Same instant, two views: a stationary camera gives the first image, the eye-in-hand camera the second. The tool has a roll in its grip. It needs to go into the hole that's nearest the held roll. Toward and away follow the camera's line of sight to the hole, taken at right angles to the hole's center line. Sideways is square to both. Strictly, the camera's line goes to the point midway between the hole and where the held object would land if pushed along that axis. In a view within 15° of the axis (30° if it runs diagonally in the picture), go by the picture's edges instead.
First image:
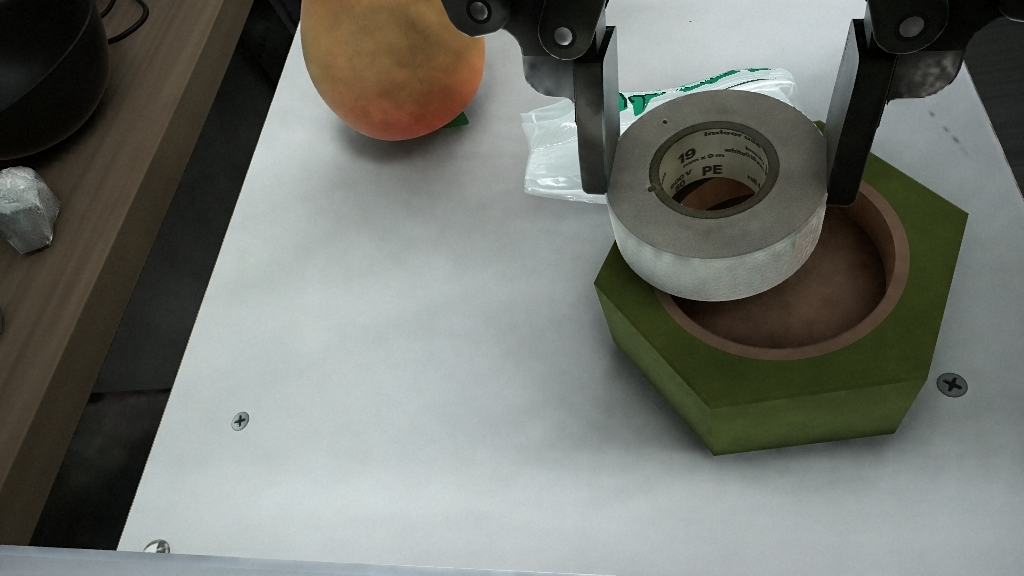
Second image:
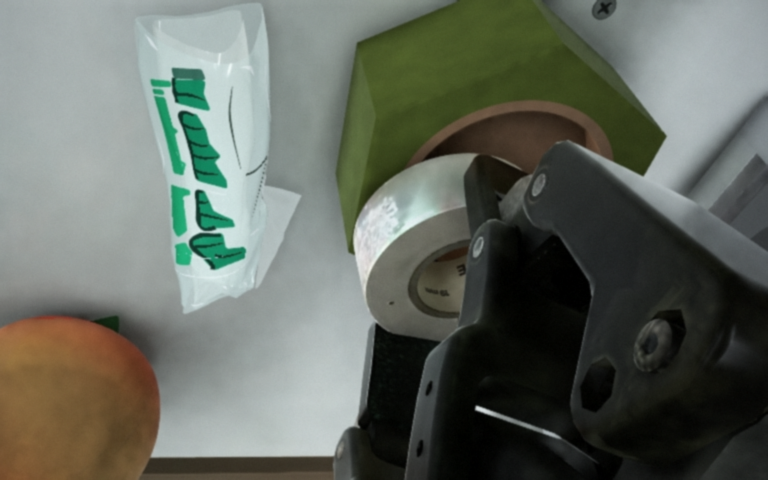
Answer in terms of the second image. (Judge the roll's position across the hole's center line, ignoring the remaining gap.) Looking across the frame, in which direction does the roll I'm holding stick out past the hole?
To the left.
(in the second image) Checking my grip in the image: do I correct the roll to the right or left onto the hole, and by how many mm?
Right, 18 mm
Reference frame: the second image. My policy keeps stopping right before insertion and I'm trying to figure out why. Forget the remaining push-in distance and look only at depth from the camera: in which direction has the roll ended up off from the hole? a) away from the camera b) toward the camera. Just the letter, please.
a
